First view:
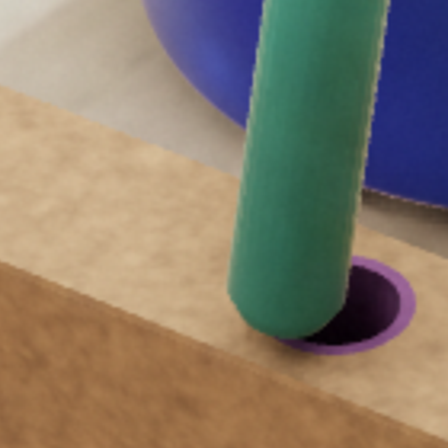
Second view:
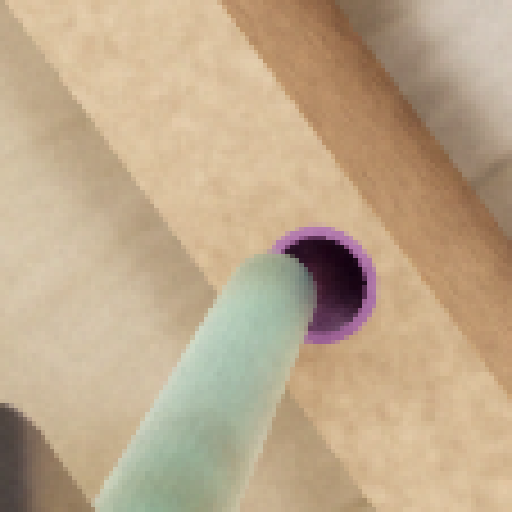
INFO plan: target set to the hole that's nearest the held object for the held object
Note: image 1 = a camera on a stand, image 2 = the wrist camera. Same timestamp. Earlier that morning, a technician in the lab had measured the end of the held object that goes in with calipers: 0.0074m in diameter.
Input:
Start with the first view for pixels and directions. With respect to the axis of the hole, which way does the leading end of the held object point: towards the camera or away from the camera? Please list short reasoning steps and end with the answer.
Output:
If it were straight, the held object would be seen about 51° from end-on
It's seen about 54° from end-on
Its tail end leans 54 - 51 = 3° away from the camera, so its leading end points towards the camera
Answer: Towards
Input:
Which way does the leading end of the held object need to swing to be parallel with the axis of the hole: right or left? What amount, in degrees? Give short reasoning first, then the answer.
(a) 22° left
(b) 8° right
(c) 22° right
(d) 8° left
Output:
Leading end at [282, 311]
10 mm back along its center line: [301, 178]
If it were straight, that would be at [278, 182]
The difference has a component of 22.9 px right
At about 16.54 px/mm, that's 22.9 / 16.54 = 1.4 mm
Its tail end leans asin(1.4 / 10) = 8° that way, so its leading end points left
Answer: b
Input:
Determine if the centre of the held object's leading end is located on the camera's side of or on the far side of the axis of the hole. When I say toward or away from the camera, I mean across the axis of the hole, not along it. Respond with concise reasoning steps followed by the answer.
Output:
The first view: leading end at [282, 311], hole at [335, 304]
The second view: leading end at [272, 293], hole at [318, 285]
Let g be the gap along the axis, d the offset away from the first view's camera, and s the offset to the right in the first view
s ≈ -3.2 mm
In the first view it looks -0.4 mm out along the axis: 0.78 g + 0.63 d = -0.4
In the second view it looks 3.4 mm out along the axis: 0.25 g - 0.79 d - 0.57 s = 3.4
Solving: g = 0.9 mm, d = -1.7 mm
Answer: Camera's side
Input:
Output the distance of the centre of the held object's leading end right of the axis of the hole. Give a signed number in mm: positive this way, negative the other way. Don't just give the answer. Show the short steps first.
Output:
Leading end at [282, 311], hole at [335, 304]
Gap along the axis ≈ 1.0 mm
Pushed straight in, it lands at [283, 323]
Its miss has a component of 52.5 px left
Scale that way ≈ 16.31 px/mm
Offset = 52.5 / 16.31 = 3.2 mm
Answer: -3.2
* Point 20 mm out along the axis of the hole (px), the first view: [327, 44]
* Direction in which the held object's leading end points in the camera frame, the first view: [-0.12, 0.81, 0.57]
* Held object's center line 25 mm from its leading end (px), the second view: [247, 343]
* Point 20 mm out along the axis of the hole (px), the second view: [264, 323]
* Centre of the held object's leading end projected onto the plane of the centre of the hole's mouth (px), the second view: [275, 291]
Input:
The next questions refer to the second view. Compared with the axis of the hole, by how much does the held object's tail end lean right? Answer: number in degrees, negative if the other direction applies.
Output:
8
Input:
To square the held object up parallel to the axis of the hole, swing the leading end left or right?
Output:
Right
